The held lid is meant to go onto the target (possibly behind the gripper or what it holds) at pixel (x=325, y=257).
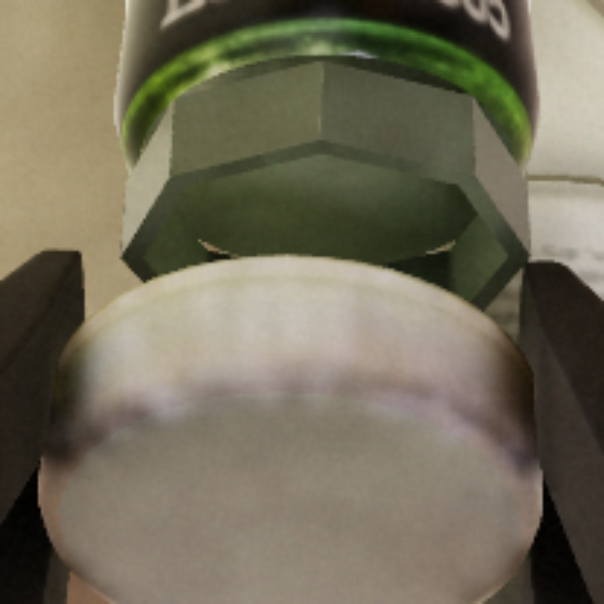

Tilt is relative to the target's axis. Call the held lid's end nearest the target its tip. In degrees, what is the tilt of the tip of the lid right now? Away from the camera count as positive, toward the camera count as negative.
+7°

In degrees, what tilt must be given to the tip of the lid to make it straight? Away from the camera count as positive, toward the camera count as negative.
-7°

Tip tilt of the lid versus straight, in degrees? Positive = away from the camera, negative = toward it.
+7°

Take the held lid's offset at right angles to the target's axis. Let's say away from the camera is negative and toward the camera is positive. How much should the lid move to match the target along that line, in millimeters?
+5.7 mm

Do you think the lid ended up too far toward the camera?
No

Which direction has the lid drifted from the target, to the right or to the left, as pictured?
It has drifted to the left.

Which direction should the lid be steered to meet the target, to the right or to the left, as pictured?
It should be steered to the right.
